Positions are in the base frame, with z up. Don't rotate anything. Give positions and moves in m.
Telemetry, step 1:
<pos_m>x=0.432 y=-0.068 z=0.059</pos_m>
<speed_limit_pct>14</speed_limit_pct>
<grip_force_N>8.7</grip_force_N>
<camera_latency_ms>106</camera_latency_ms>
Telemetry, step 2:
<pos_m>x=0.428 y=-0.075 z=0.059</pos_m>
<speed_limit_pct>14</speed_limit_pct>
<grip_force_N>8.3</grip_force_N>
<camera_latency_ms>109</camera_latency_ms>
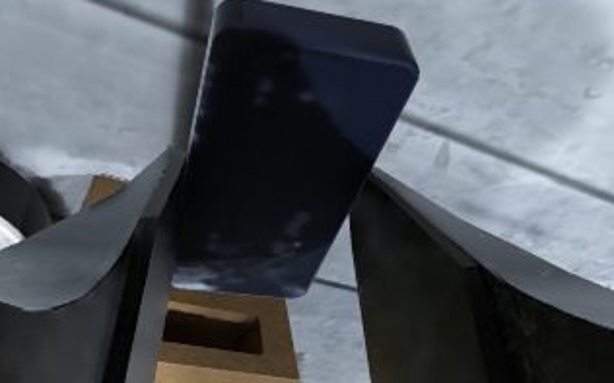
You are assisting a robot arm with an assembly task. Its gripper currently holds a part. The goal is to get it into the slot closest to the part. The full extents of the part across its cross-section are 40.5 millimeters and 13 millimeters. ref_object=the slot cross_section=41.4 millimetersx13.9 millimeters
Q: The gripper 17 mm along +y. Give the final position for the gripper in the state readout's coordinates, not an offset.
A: x=0.428 y=-0.058 z=0.059
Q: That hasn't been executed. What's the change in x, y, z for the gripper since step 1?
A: x=-0.004 y=-0.007 z=0.000
